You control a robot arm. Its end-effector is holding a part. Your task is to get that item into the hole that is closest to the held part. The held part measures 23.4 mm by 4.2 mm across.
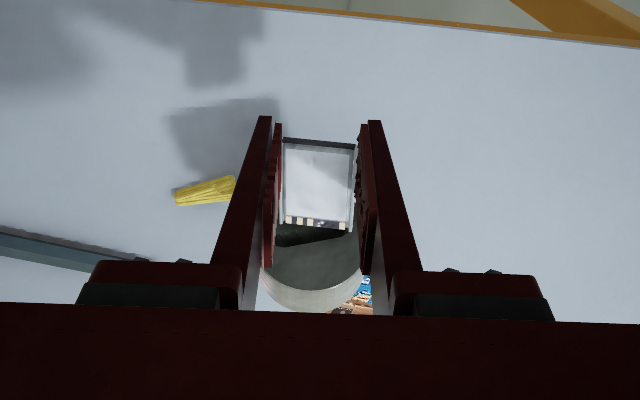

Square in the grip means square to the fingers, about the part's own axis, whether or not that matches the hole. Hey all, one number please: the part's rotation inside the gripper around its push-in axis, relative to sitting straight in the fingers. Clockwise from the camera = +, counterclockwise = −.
8°
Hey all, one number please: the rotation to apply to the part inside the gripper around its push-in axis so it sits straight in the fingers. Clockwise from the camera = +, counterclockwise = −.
-8°
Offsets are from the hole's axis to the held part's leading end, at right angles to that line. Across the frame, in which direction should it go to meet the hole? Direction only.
left
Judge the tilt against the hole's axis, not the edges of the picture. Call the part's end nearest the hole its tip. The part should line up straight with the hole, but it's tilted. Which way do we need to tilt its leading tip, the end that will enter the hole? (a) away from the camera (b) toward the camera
a
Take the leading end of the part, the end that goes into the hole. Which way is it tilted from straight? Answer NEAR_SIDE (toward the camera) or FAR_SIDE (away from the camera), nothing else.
NEAR_SIDE
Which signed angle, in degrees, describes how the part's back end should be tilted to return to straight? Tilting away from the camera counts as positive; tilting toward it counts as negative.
-26°
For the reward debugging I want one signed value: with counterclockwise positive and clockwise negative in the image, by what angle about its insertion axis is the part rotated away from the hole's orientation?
-21°
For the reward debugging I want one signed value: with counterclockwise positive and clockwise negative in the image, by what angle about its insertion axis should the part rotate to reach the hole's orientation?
21°
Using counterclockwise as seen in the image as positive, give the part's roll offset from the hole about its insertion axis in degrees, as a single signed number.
-21
